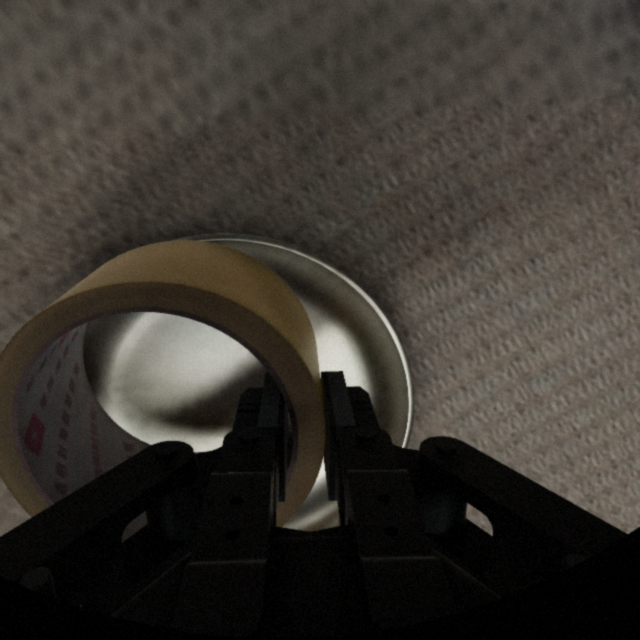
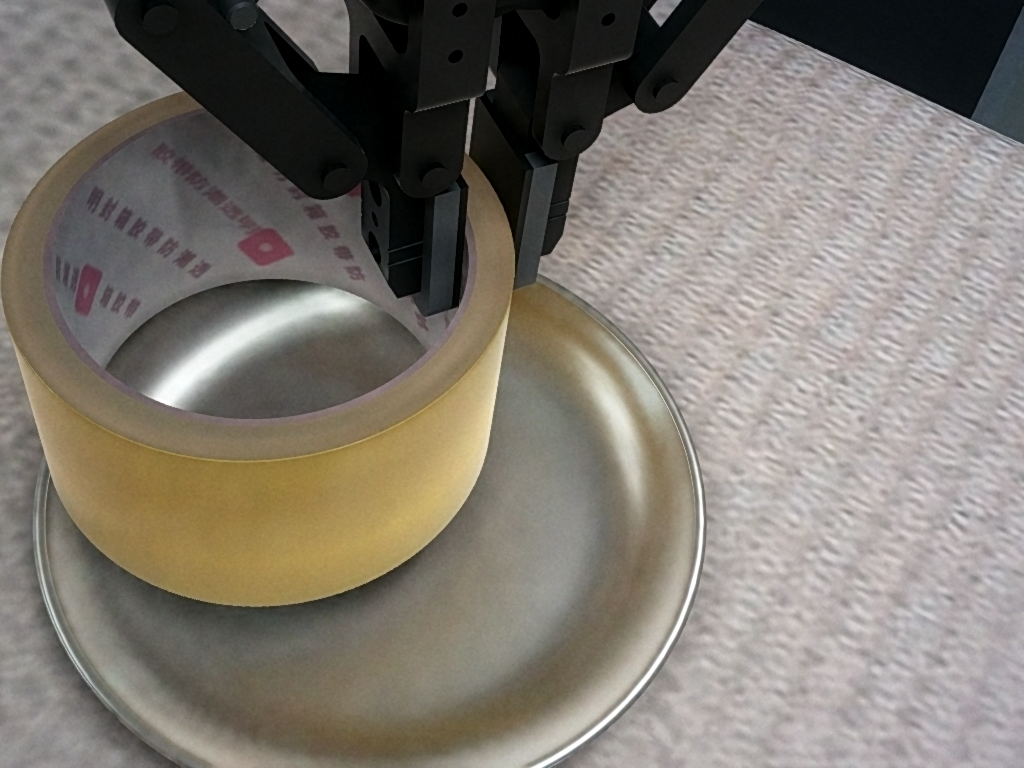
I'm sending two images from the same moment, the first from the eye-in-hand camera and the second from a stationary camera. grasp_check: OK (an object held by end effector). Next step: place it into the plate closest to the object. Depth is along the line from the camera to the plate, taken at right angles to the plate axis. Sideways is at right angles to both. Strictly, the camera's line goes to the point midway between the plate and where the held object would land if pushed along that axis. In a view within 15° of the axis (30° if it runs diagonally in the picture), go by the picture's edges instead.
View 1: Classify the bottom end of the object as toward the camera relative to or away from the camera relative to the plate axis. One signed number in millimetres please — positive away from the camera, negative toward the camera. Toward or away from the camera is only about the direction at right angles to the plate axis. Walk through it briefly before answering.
View 1: leading end at (189,362), plate at (233,414)
View 2: leading end at (272,412), plate at (377,484)
Let g be the gap along the axis, d the offset away from view 1's camera, and s the offset to the right in view 1
s ≈ -21.5 mm
In view 1 it looks -14.8 mm out along the axis: 0.5 g + 0.86 d + 0.08 s = -14.8
In view 2 it looks 15.1 mm out along the axis: 0.52 g - 0.85 d + 0.04 s = 15.1
Solving: g = 3.0 mm, d = -16.9 mm
Final answer: -16.9
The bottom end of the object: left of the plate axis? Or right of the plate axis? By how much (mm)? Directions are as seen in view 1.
left, 21.5 mm
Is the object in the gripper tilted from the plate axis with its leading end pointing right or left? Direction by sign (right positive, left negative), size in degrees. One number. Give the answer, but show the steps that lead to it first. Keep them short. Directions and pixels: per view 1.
Leading end at (189,362)
50 mm back along its center line: (159,434)
If it were straight, that would be at (155,435)
The difference has a component of 3.5 px right
At about 3.64 px/mm, that's 3.5 / 3.64 = 1.0 mm
Its tail end leans asin(1.0 / 50) = 1° that way, so its leading end points left
Final answer: -1
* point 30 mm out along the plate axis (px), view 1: (222,459)
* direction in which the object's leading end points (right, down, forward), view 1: [-0.05, -0.33, 0.94]
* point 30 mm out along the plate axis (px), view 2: (378,402)
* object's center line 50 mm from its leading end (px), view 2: (264,257)
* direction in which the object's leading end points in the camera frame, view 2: [-0.10, 0.59, 0.80]
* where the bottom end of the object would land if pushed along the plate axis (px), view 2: (273,420)
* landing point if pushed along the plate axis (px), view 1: (191,359)
